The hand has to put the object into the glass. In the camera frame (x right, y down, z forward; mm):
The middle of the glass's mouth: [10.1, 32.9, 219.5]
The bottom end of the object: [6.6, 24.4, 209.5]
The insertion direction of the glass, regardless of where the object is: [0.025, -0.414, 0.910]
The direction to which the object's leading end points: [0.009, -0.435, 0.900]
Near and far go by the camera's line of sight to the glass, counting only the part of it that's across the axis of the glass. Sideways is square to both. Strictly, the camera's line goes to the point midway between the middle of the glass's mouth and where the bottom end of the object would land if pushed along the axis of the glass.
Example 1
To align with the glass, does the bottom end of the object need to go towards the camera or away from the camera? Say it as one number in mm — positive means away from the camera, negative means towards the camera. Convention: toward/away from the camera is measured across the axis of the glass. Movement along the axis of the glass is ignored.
12.0

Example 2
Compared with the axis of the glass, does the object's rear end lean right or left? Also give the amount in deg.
Right, 1°

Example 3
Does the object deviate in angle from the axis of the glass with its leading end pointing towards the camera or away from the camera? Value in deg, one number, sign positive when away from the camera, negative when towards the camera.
-1

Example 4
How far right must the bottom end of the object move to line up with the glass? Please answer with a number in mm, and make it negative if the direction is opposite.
3.0
